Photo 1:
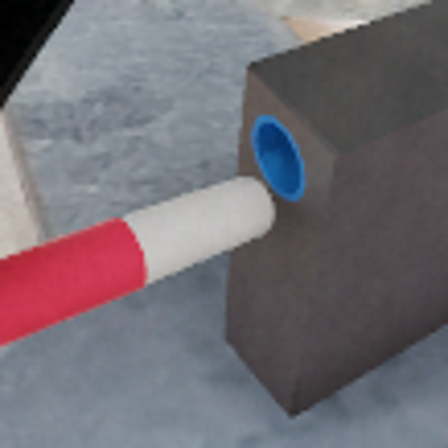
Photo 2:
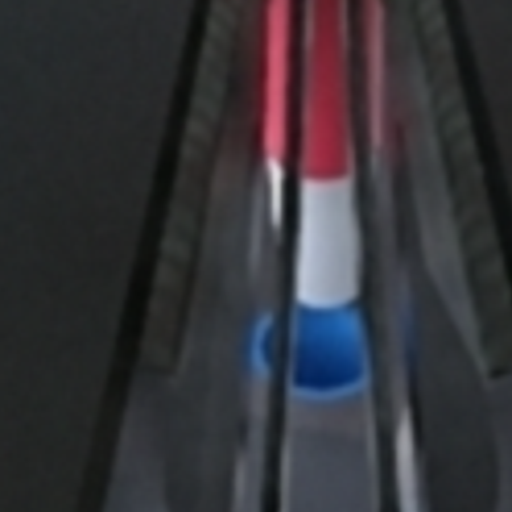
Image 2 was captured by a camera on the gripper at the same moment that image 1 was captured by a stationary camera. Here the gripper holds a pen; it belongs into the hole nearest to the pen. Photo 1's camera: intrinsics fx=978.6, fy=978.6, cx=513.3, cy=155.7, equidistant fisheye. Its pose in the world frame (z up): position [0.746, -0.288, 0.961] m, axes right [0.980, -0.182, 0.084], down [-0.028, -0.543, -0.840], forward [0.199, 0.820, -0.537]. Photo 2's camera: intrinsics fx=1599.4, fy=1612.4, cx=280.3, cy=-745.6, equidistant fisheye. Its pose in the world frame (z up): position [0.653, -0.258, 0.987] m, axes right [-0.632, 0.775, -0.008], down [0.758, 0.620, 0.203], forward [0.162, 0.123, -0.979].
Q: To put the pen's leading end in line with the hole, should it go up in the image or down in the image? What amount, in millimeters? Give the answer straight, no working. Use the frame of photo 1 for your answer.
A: up, 4.2 mm

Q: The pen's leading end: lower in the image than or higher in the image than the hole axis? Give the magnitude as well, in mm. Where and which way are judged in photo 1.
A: lower, 4.2 mm

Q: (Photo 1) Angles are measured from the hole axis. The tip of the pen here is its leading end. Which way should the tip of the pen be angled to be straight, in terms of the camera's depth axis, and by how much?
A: Toward the camera, 7.8°

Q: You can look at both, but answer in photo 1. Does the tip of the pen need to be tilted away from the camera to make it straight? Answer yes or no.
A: no

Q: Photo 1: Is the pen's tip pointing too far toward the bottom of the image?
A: Yes

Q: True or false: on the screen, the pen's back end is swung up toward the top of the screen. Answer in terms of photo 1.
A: True

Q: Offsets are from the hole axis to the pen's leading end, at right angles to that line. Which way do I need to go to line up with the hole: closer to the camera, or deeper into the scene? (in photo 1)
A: Closer to the camera.

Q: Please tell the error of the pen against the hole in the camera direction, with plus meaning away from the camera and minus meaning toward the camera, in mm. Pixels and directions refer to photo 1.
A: +4.0 mm
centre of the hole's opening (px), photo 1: (278, 158)
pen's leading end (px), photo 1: (258, 203)
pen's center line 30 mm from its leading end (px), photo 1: (55, 281)
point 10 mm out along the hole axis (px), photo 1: (212, 186)
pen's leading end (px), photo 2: (324, 277)
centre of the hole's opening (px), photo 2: (318, 348)
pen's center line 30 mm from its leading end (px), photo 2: (321, 60)
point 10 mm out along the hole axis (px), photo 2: (325, 275)
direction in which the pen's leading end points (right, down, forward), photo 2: [0.03, 0.94, 0.33]
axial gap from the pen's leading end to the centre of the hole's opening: 3.2 mm
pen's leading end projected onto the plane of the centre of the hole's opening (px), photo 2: (322, 300)
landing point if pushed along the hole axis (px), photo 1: (278, 194)
